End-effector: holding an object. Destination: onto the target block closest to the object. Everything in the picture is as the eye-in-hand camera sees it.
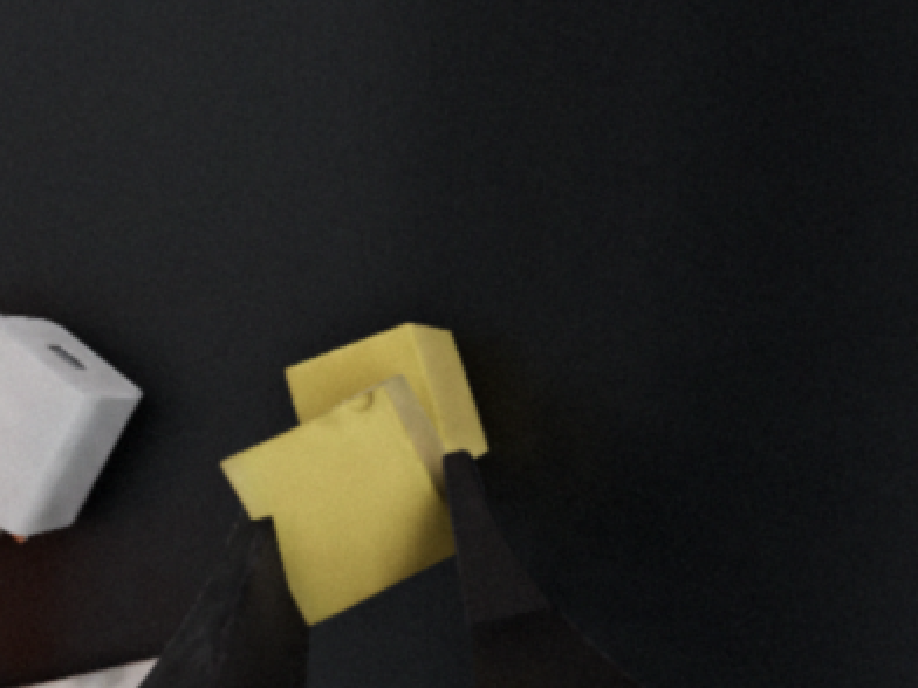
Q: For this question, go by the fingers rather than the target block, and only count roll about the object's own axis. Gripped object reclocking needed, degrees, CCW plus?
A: -14°

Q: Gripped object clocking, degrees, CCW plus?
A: +14°

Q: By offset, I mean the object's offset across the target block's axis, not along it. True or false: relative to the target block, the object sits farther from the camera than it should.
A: False

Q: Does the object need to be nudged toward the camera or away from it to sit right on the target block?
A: Away from it

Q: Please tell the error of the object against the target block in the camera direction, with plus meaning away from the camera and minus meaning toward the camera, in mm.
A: -3.7 mm

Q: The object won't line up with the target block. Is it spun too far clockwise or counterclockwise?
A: It's spun 11° too far counterclockwise.

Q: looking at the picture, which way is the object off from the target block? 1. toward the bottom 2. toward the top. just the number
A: 1

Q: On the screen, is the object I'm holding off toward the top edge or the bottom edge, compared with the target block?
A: bottom

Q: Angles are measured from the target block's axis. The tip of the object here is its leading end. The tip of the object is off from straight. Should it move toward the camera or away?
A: toward

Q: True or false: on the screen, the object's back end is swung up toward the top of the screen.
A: False

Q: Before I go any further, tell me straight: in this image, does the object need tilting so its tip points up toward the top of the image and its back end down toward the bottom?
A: No

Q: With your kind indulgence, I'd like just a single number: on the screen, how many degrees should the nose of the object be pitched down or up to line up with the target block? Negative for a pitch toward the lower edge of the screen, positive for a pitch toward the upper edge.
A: -6°
